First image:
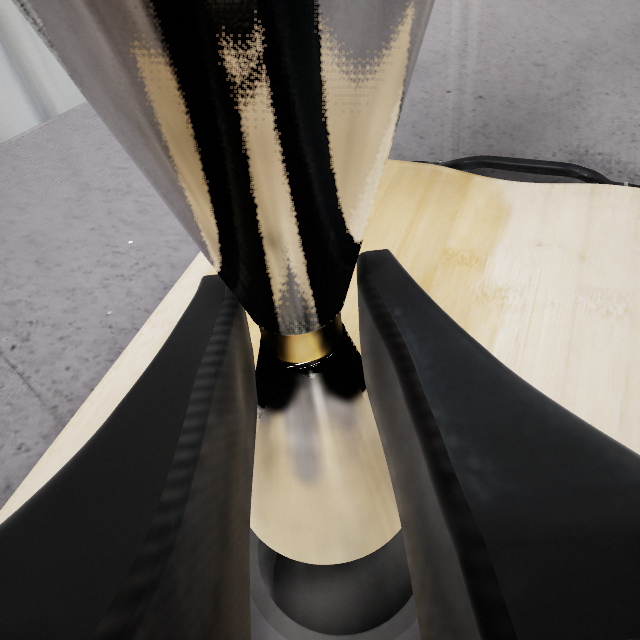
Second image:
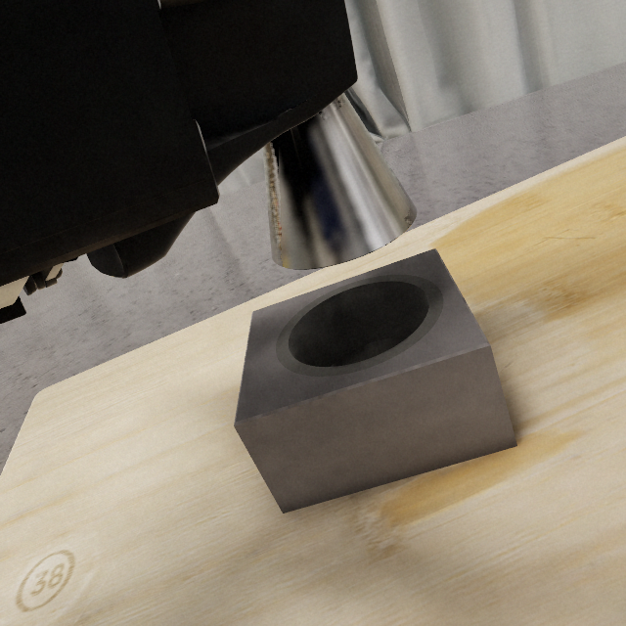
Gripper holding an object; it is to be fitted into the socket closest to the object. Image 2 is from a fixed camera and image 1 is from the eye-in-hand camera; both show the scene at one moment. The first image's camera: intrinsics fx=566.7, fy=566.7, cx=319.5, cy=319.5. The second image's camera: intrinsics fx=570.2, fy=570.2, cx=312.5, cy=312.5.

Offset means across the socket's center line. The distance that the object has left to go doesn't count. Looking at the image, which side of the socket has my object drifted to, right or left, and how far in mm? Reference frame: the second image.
Right, 5 mm
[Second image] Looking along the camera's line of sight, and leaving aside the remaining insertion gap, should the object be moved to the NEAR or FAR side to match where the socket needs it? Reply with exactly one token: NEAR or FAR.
NEAR
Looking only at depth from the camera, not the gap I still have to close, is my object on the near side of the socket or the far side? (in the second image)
It's on the far side.
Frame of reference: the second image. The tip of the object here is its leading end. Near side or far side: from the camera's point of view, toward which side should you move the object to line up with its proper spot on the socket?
Near side
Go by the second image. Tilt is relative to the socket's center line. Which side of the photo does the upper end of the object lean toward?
The right.
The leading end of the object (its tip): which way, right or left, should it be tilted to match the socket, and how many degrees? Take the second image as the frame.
Right, 2°
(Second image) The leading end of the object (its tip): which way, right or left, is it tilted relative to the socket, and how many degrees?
Left, 2°
